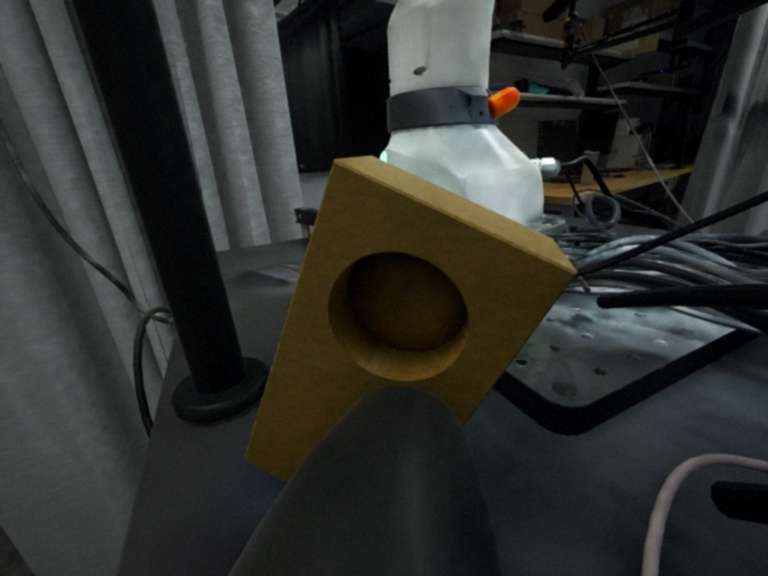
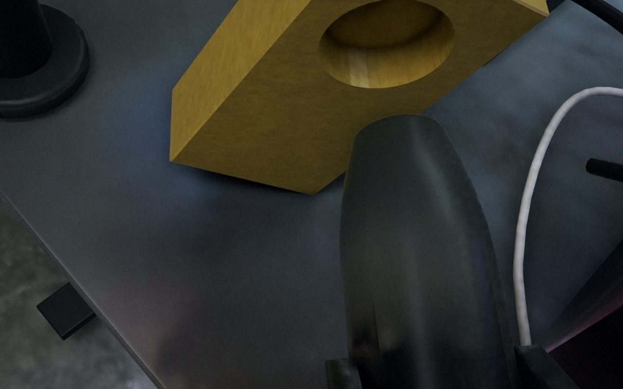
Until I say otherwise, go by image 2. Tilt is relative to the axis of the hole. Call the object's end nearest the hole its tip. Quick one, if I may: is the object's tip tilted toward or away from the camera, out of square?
Toward
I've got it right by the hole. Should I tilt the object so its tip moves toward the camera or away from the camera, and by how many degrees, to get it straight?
Tip away from the camera, 4°
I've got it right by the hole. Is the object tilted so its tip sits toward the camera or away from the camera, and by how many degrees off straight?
Tip toward the camera, 4°
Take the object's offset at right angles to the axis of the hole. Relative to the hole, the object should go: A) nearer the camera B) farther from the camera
A
